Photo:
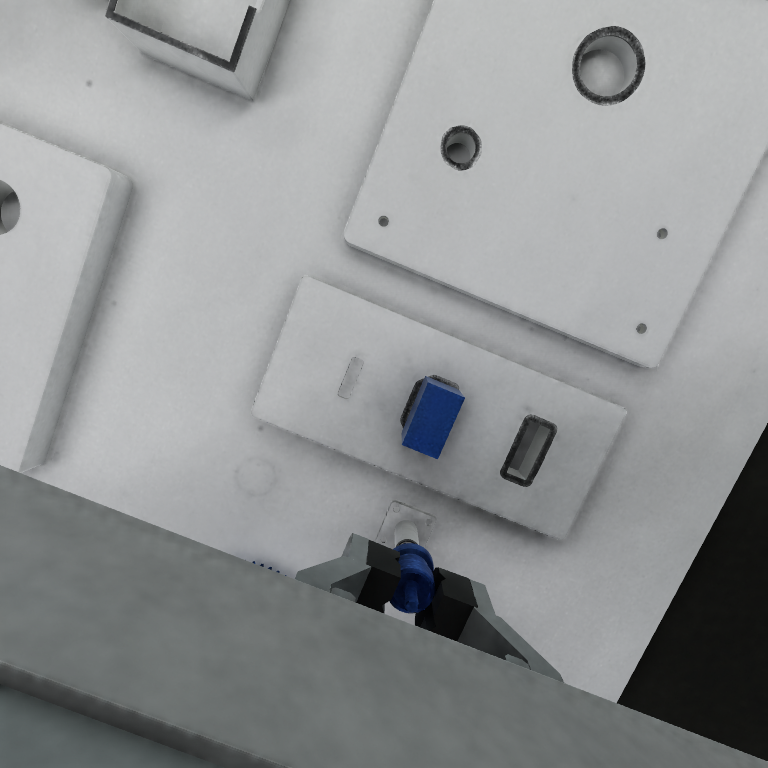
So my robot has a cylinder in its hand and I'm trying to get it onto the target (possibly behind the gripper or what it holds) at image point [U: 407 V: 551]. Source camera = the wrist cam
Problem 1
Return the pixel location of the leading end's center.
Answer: (409, 564)
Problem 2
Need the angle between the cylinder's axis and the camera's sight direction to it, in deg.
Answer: 28°
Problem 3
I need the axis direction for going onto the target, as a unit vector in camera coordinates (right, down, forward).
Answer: [0.01, -0.15, 0.99]
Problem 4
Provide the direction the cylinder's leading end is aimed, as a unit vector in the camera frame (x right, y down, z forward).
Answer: [0.01, -0.15, 0.99]
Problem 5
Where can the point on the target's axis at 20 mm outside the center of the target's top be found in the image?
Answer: (409, 584)
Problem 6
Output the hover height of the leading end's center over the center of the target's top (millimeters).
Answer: 14.5 mm
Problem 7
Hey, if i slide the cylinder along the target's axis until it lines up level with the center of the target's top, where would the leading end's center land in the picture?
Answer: (407, 542)
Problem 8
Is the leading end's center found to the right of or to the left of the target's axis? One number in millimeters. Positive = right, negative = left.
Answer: 0.3
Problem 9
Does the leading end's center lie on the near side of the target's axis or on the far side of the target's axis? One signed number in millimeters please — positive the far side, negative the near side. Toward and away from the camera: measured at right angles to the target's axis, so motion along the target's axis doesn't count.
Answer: -3.3
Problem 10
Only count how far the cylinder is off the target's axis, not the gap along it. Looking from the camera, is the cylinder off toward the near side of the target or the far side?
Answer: Near side
